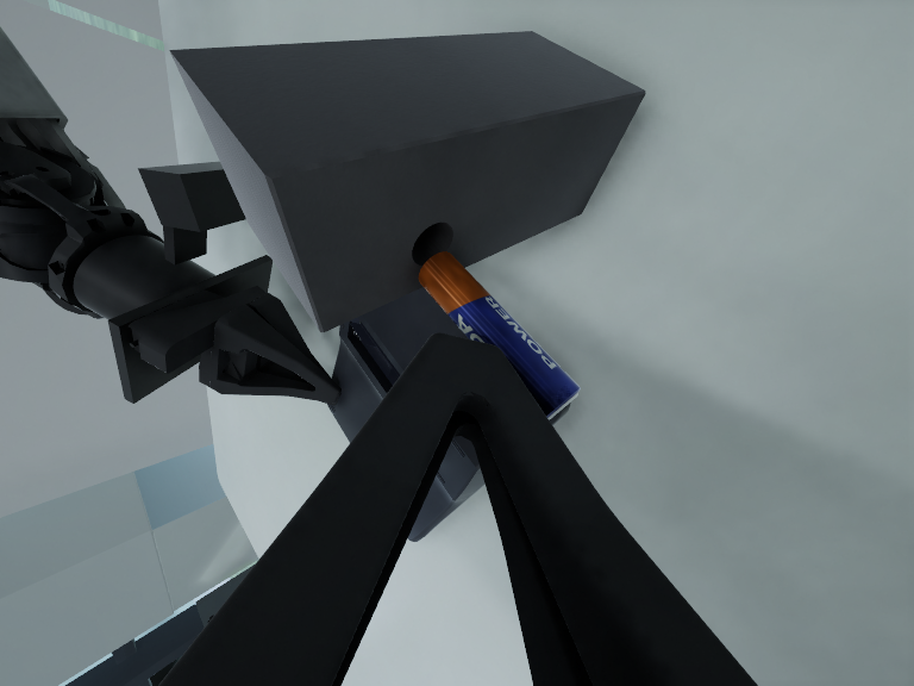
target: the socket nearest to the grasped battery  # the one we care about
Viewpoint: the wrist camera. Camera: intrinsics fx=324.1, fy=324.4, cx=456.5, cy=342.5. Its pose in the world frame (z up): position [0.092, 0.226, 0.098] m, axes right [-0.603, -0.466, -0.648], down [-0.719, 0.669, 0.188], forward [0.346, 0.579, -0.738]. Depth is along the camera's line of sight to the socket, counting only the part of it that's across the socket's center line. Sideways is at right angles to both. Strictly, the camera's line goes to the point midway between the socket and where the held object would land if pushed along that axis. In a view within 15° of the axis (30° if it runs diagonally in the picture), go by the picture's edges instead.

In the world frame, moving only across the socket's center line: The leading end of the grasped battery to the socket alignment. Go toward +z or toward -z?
+z
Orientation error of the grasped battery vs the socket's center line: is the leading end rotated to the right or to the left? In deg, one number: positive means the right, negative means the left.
1
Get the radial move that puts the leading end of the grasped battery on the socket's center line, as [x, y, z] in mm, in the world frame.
[0.1, -5.8, 3.2]
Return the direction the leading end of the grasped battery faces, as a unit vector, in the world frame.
[1.00, 0.01, 0.00]
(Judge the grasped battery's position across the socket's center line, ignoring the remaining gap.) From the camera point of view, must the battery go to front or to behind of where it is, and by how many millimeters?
To front, 5.6 mm
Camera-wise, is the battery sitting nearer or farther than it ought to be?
farther
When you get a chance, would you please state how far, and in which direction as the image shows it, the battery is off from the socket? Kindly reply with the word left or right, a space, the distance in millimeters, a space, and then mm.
left 3.4 mm
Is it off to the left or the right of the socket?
left
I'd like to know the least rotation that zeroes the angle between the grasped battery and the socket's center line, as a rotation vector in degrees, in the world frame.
[0, 0, 1]
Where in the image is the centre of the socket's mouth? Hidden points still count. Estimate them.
(433, 244)
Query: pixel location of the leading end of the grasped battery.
(432, 265)
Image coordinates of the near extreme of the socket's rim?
(422, 232)
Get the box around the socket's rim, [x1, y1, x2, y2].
[412, 222, 453, 265]
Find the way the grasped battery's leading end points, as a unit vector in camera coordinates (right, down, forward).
[-0.61, -0.71, 0.35]
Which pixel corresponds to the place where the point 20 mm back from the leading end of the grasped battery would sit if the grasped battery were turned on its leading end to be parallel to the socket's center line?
(485, 321)
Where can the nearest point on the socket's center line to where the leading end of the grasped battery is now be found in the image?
(433, 245)
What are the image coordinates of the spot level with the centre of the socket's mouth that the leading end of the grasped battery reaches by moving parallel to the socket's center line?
(432, 265)
